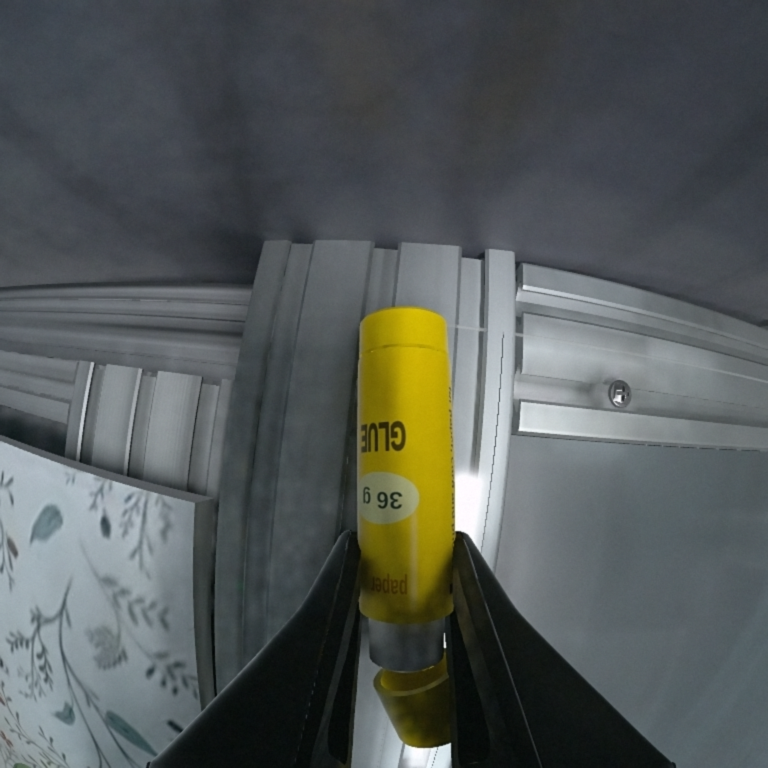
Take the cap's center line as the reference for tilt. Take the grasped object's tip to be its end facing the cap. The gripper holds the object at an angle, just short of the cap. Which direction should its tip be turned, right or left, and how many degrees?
Right, 19 degrees
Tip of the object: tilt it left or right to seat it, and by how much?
Right by 19°
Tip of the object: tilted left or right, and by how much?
Left by 19°
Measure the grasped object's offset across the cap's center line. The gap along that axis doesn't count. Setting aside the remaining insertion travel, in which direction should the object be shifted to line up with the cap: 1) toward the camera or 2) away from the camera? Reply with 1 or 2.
2
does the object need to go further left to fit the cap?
no
